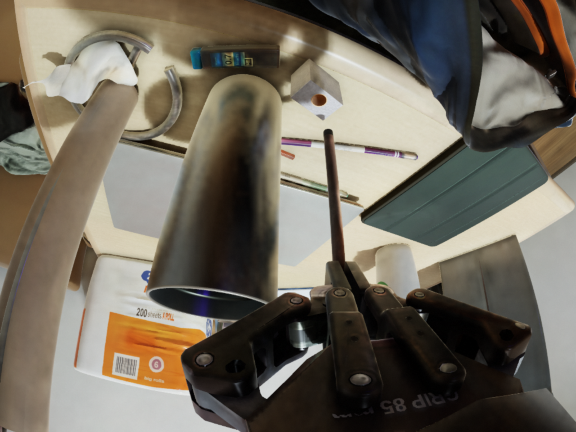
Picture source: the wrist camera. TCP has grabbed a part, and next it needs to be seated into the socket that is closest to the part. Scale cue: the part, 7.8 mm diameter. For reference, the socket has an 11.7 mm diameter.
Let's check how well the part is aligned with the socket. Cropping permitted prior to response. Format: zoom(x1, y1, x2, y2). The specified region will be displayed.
zoom(290, 90, 400, 200)
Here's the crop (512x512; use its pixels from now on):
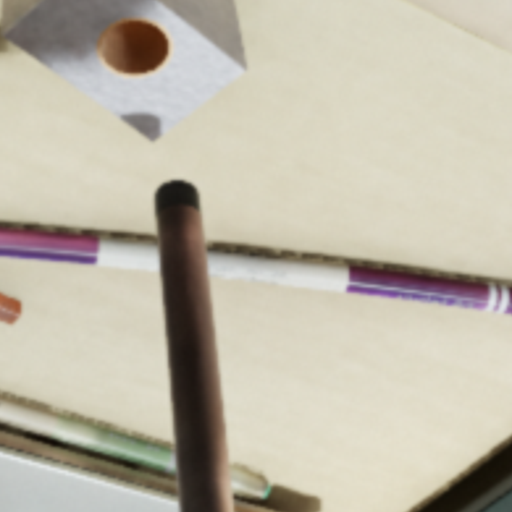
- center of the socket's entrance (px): (135, 48)
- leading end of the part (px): (176, 192)
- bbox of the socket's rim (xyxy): [101, 20, 169, 74]
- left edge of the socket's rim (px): (101, 51)
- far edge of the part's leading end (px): (177, 208)
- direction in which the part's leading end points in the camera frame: [0.01, -0.88, 0.47]
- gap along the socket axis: 18.1 mm
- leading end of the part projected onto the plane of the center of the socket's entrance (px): (169, 127)
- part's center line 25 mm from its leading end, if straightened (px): (186, 297)

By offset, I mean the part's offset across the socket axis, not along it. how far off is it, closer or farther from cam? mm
farther, 18.4 mm

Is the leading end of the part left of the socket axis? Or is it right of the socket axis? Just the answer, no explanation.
right

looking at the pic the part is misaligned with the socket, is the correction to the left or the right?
to the left

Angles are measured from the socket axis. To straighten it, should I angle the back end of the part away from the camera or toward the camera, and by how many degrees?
Toward the camera, 3 degrees

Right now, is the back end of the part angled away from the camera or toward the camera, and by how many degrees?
Away from the camera, 3 degrees
